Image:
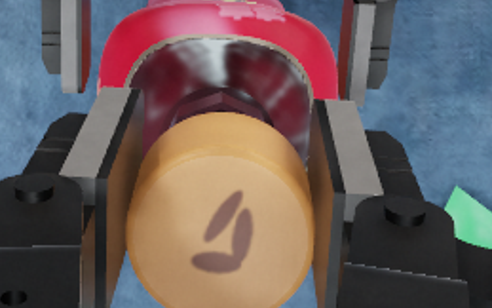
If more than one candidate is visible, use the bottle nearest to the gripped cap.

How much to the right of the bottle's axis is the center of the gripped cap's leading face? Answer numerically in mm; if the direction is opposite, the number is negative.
0.4
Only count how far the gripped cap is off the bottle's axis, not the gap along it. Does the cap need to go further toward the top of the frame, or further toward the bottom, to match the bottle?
Further toward the bottom
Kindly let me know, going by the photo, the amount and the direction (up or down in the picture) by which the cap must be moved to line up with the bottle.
Down, 0.6 mm
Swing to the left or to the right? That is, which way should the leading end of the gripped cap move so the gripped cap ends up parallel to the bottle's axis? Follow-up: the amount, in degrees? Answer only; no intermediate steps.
left, 2°
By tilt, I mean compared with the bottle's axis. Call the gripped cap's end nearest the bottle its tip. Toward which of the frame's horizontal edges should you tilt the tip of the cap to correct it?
Toward the bottom edge
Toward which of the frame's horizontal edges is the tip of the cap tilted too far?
Toward the top edge
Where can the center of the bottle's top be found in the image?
(218, 162)
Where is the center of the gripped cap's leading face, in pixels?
(222, 195)
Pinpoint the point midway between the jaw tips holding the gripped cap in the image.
(224, 162)
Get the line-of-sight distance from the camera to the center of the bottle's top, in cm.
19.3 cm
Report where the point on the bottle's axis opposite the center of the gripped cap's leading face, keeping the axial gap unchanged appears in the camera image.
(220, 199)
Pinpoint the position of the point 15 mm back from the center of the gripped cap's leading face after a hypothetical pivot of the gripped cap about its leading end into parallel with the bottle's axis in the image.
(223, 220)
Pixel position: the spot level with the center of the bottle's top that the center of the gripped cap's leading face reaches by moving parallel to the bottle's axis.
(220, 159)
